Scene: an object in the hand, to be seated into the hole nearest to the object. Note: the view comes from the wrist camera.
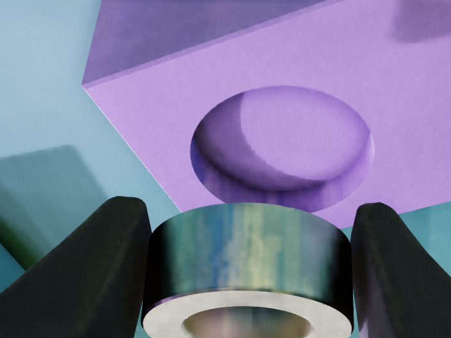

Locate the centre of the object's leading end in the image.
(250,251)

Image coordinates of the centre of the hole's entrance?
(282,157)

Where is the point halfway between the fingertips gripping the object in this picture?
(249,253)

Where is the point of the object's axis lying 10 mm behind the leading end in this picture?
(248,327)

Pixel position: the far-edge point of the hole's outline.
(281,216)

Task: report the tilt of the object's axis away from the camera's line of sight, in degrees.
64

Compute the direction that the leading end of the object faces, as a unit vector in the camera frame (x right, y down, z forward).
[0.01, -0.90, 0.44]

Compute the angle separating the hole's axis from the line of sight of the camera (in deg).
45

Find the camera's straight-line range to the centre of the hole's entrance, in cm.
11.8 cm

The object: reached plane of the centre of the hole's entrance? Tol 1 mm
No

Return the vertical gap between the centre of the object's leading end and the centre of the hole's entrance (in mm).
28.5

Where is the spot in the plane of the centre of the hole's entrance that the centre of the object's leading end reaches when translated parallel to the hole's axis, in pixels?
(253,98)

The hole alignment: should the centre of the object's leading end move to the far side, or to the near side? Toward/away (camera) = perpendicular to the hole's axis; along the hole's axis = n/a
Far side

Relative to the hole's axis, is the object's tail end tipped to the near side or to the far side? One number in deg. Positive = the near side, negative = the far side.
-12

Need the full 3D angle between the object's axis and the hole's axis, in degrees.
12
